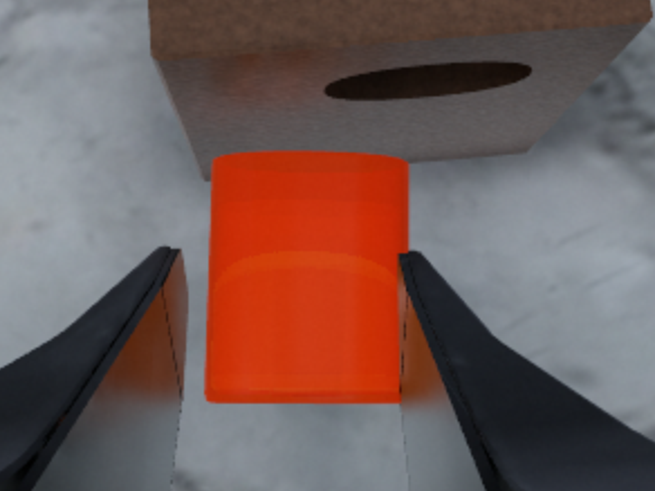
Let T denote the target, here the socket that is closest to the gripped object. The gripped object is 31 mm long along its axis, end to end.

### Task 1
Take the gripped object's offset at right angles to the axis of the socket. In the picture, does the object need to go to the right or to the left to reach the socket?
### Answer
It needs to go to the right.

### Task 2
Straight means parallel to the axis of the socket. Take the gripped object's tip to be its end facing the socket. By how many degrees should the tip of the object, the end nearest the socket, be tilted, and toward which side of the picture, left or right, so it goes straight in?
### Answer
6° to the left

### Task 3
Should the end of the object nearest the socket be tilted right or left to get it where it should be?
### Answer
left

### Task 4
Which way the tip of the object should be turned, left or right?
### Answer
It should be turned to the left.

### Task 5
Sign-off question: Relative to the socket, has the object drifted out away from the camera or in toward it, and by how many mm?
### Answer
Out away from the camera, 3.1 mm
